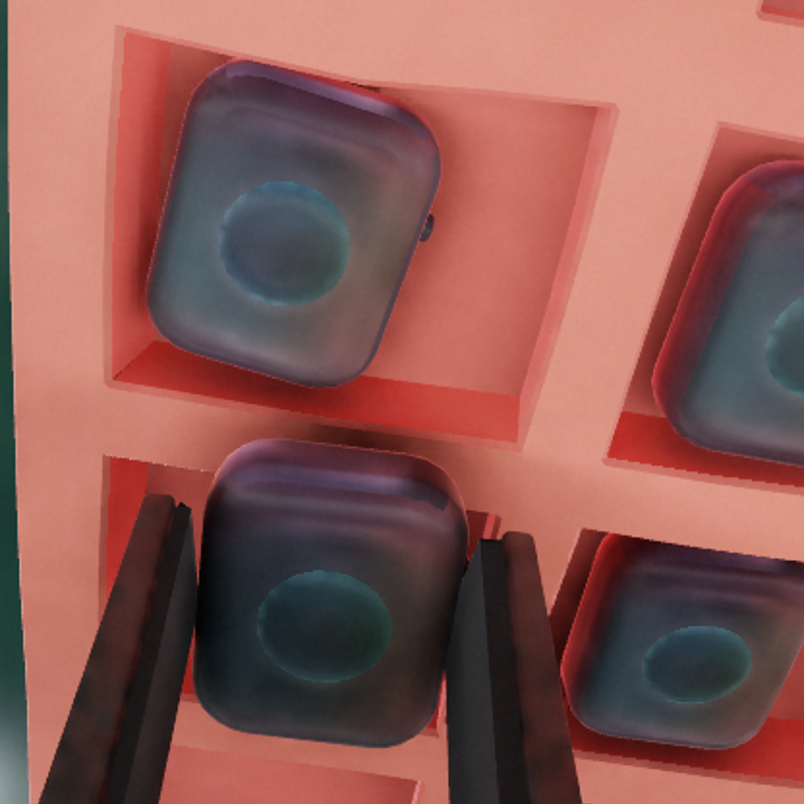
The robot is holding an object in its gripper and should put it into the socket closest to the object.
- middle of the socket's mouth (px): (286,606)
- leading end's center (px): (327,574)
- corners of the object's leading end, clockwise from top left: (219,426), (470,457), (424,706), (199,678)
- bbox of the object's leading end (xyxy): [199, 426, 470, 706]
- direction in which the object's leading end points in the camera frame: [0.04, -0.29, 0.95]
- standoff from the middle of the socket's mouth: 11 mm
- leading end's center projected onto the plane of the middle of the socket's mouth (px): (331,528)
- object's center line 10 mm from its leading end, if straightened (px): (323,622)
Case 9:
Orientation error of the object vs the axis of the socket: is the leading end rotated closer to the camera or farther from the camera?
farther
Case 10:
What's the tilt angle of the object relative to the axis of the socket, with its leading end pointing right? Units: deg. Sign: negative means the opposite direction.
-0.3
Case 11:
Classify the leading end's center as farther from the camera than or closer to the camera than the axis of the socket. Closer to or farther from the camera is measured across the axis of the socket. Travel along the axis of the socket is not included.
closer
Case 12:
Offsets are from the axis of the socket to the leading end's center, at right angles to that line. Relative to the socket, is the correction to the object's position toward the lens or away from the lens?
Away from the lens
